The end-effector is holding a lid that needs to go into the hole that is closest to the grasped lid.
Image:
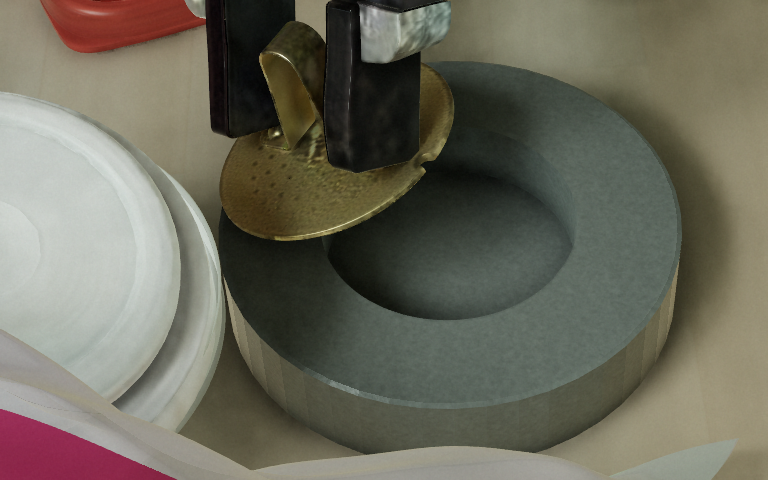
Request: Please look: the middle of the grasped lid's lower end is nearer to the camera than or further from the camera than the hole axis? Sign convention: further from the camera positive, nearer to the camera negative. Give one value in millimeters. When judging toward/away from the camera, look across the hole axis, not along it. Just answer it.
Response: 9

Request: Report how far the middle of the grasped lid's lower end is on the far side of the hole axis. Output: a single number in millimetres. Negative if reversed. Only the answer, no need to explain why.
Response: 9

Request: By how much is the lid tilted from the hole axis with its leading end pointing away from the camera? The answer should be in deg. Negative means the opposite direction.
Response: -7

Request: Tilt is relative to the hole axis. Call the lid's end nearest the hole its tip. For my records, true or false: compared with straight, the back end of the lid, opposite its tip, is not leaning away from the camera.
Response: False
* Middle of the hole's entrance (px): (448, 218)
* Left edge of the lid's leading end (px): (222, 191)
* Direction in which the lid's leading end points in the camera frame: [0.39, 0.67, 0.63]
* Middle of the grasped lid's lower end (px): (337, 150)

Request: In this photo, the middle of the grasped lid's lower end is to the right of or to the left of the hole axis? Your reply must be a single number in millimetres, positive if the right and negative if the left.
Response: -24

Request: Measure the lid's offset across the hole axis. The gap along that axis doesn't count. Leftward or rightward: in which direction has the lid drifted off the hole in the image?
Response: Leftward
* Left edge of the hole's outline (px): (319, 227)

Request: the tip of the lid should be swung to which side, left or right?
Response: left
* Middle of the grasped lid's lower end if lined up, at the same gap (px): (447, 171)
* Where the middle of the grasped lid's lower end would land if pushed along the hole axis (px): (342, 197)
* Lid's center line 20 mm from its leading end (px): (301, 86)
